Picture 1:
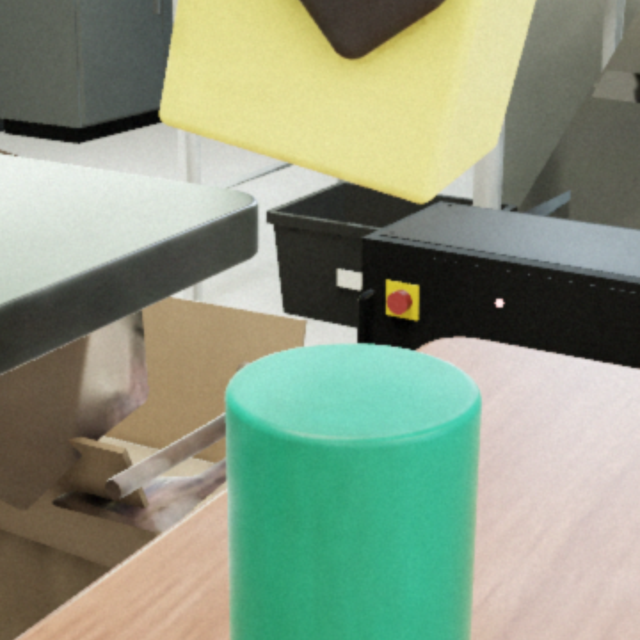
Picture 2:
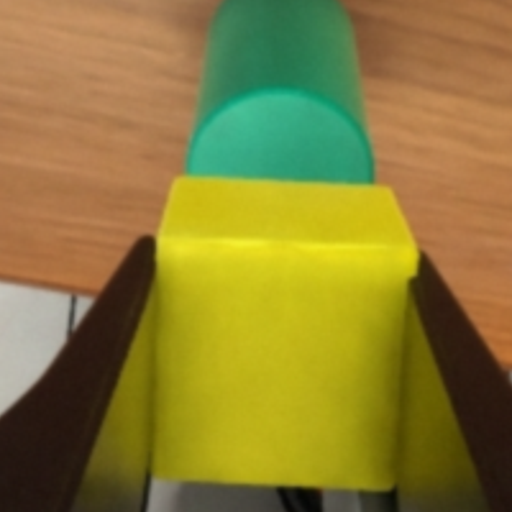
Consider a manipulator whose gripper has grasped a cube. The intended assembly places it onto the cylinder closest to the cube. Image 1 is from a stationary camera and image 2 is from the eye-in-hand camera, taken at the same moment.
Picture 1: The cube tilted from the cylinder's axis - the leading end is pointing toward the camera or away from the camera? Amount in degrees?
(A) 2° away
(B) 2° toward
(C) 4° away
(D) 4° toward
C

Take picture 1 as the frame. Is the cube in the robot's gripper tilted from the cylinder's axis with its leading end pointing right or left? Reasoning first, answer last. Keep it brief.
Leading end at (334, 139)
10 mm back along its center line: (353, 50)
If it were straight, that would be at (335, 47)
The difference has a component of 18.5 px right
At about 9.34 px/mm, that's 18.5 / 9.34 = 2.0 mm
Its rear end leans asin(2.0 / 10) = 12° that way, so its leading end points left
Final answer: left

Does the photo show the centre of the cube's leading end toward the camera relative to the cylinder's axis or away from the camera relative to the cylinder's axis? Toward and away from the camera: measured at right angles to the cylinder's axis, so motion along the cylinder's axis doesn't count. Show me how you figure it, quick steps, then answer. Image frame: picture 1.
Picture 1: leading end at (334, 139), cylinder at (352, 385)
Picture 2: leading end at (276, 287), cylinder at (280, 177)
Let g be the gap along the axis, d the offset away from picture 1's camera, and s the offset to the right in picture 1
s ≈ -2.2 mm
In picture 1 it looks 26.8 mm out along the axis: 0.92 g + 0.38 d = 26.8
In picture 2 it looks -0.2 mm across the axis (right is positive): -0.95 d - 0.3 s = -0.2
Solving: g = 28.8 mm, d = 0.9 mm
Final answer: away

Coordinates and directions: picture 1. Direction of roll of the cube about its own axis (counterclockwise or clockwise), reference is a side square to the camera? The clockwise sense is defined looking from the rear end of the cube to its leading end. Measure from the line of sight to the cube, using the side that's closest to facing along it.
clockwise
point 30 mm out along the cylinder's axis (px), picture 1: (355, 128)
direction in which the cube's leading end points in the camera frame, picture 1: [-0.18, 0.92, 0.34]
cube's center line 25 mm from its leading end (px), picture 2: (276, 358)
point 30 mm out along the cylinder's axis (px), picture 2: (278, 276)
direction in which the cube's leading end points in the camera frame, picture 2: [0.00, -0.30, 0.95]
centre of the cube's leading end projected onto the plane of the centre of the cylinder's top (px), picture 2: (278, 191)
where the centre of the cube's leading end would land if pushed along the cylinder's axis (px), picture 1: (333, 382)
